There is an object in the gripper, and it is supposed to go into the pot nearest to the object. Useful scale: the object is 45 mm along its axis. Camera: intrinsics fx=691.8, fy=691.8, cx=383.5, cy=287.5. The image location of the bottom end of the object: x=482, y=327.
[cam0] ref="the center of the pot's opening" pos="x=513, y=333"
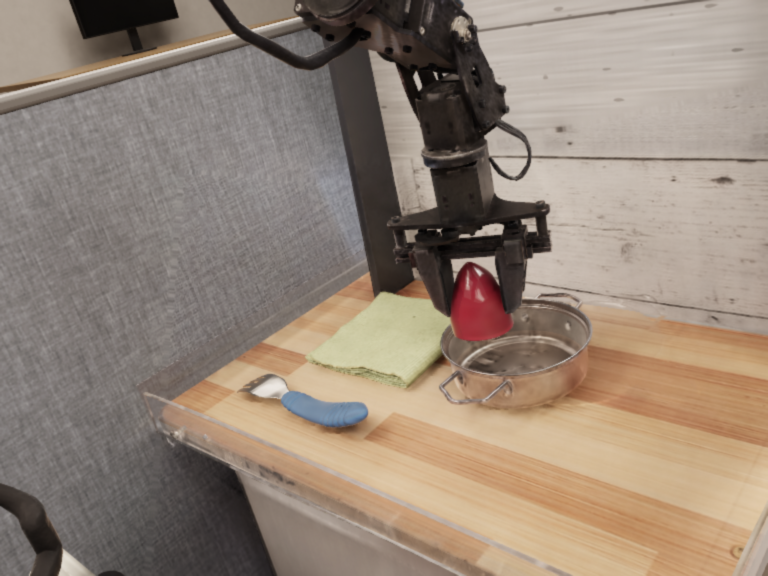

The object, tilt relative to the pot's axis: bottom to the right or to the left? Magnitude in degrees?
Left, 1 degree
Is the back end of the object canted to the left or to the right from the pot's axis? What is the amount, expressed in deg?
Right, 1 degree
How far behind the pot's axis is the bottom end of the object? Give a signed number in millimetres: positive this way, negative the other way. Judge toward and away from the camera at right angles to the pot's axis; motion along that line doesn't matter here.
9.8
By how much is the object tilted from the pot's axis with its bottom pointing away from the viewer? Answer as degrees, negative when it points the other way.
-4
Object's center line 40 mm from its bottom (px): x=474, y=271
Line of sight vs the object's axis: 65 degrees
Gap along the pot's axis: 2.4 mm
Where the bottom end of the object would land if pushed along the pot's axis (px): x=483, y=330
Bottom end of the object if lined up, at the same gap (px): x=513, y=330
